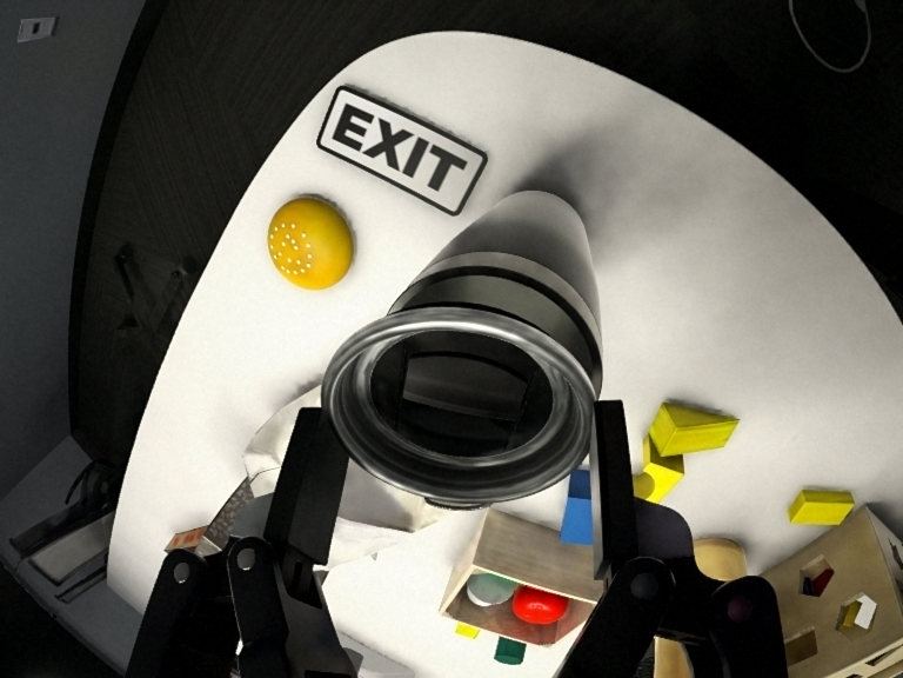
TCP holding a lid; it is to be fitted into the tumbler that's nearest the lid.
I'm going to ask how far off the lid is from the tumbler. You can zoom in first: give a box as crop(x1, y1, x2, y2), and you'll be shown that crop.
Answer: crop(230, 120, 710, 600)
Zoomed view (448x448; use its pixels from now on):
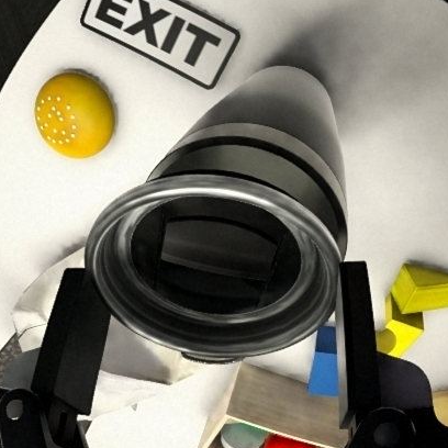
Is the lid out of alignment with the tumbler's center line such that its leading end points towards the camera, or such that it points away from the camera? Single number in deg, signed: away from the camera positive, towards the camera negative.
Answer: -6
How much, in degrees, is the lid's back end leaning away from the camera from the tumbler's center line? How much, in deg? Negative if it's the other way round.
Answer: +6
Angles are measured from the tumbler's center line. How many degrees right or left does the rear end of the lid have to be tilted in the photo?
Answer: 10° left.
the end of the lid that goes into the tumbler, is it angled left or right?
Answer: left
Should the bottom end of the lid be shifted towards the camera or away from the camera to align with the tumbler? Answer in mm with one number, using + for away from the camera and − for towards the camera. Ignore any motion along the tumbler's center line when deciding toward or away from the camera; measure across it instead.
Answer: +3.6
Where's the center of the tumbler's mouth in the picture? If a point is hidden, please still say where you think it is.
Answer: (238, 238)
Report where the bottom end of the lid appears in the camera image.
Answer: (215, 259)
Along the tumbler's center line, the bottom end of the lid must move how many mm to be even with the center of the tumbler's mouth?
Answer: 18.3 mm
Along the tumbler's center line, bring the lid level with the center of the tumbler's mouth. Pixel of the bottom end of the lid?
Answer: (229, 225)
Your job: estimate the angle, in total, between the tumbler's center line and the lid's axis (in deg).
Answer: 12
